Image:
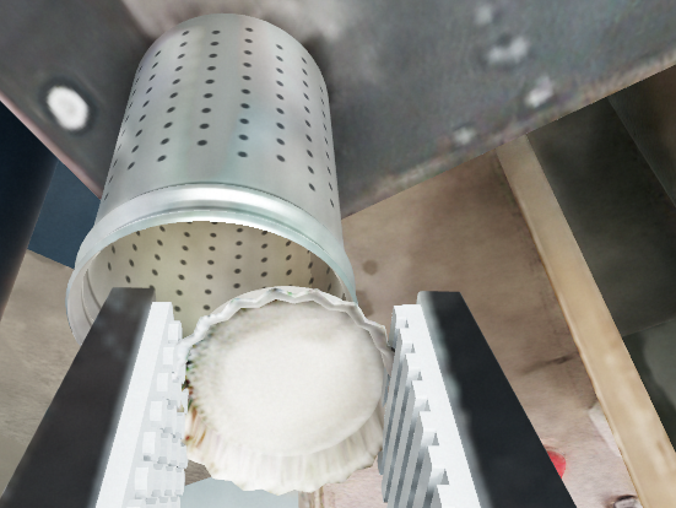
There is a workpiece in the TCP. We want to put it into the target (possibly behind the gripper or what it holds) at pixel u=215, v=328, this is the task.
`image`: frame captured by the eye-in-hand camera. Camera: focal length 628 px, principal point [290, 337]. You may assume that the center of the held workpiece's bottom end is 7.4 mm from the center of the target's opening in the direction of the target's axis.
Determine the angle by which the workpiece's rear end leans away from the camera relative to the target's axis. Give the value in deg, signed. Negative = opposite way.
-20

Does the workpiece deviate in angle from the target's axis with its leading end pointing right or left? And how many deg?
1 degree right

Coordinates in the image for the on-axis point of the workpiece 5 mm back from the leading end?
[285, 398]

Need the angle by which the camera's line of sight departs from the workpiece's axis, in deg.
34

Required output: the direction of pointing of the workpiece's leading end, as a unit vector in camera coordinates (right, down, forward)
[-0.02, -0.52, 0.86]

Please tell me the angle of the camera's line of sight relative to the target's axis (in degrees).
50

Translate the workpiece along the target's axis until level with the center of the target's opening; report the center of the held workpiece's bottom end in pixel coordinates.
[284, 328]

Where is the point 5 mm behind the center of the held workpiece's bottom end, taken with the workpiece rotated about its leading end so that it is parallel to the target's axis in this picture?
[285, 408]
